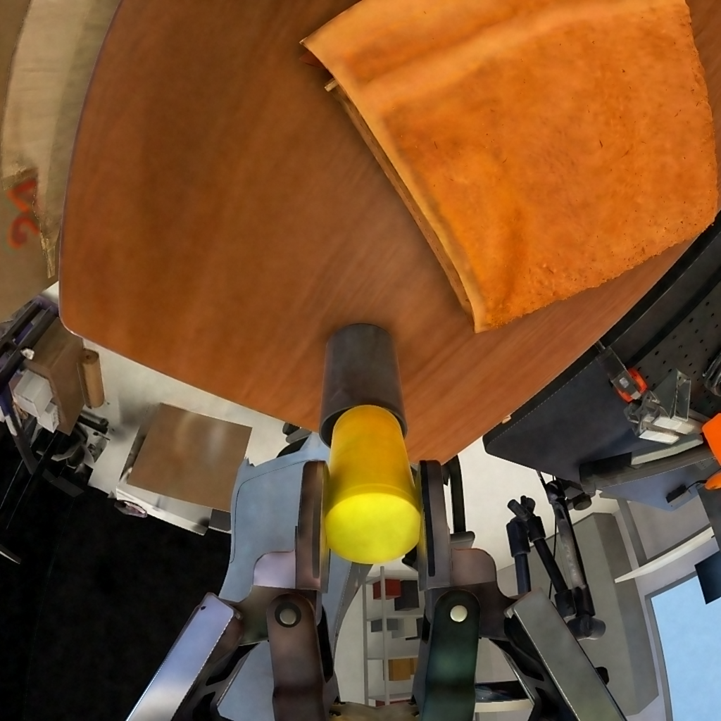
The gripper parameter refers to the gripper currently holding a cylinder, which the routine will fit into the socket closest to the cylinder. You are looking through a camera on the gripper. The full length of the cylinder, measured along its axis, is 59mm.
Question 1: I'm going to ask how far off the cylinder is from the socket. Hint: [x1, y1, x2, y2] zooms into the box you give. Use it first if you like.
[180, 240, 520, 580]
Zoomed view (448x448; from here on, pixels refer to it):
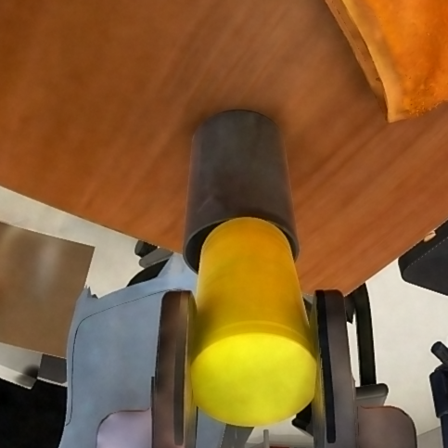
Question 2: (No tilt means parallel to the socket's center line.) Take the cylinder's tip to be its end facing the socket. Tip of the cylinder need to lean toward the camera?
Yes
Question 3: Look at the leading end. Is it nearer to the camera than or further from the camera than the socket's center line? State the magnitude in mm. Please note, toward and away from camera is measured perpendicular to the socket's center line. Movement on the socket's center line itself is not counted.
nearer, 18.1 mm
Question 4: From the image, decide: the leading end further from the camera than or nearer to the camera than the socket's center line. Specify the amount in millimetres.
nearer, 18.1 mm
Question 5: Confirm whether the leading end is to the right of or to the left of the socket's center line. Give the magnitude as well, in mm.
right, 1.8 mm
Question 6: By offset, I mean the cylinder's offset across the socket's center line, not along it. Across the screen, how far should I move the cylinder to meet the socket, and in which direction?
1.8 mm to the left
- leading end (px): (246, 258)
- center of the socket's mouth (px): (240, 254)
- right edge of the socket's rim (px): (296, 252)
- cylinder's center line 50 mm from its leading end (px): (252, 358)
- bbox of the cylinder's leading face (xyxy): [201, 216, 291, 295]
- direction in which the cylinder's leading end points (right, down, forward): [-0.01, -0.29, 0.96]
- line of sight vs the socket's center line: 55°
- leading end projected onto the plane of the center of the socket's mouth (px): (245, 224)
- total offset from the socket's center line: 18.2 mm
